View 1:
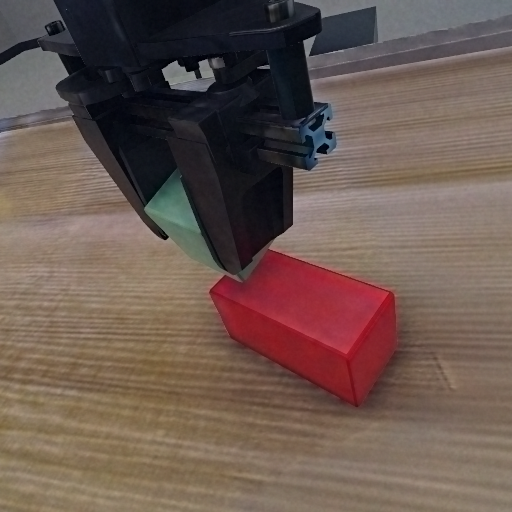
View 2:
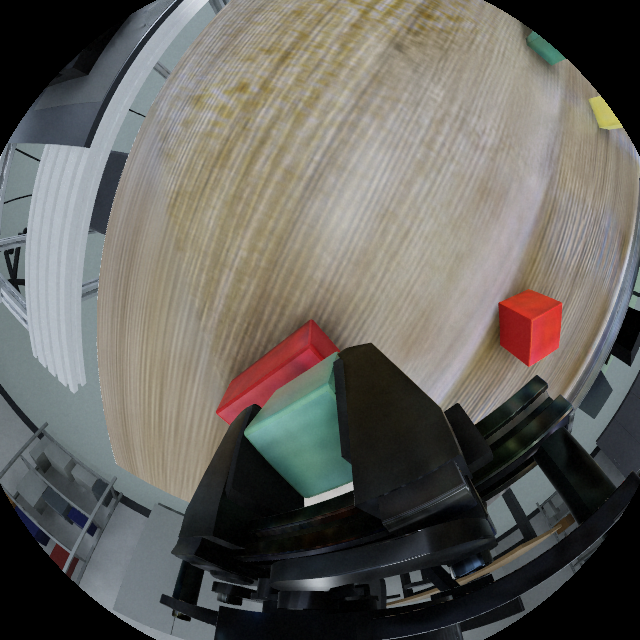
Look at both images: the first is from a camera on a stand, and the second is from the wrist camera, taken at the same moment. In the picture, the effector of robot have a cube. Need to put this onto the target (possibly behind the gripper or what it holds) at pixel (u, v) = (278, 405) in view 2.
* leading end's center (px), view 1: [238, 239]
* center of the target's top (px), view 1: [293, 291]
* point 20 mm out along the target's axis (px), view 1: [281, 248]
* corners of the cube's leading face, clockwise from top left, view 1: [233, 200], [290, 218], [244, 285], [190, 259]
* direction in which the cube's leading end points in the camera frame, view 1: [0.41, 0.54, 0.74]
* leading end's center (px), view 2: [328, 402]
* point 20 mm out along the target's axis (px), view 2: [272, 438]
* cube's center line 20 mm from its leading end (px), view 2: [320, 431]
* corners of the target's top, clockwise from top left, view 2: [213, 413], [310, 343], [355, 391], [257, 448]
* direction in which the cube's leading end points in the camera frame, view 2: [0.14, -0.13, 0.98]
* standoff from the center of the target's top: 13.0 mm
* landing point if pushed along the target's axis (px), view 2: [327, 382]
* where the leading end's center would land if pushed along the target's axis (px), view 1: [248, 264]
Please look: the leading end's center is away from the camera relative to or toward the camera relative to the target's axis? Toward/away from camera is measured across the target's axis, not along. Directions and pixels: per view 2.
toward
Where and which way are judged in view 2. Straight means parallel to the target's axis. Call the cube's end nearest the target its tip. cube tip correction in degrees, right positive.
-10.2
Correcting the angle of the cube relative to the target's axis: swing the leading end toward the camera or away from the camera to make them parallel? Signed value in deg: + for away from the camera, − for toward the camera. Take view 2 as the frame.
-11.4
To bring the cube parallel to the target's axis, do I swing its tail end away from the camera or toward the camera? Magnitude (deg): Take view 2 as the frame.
11.4° away
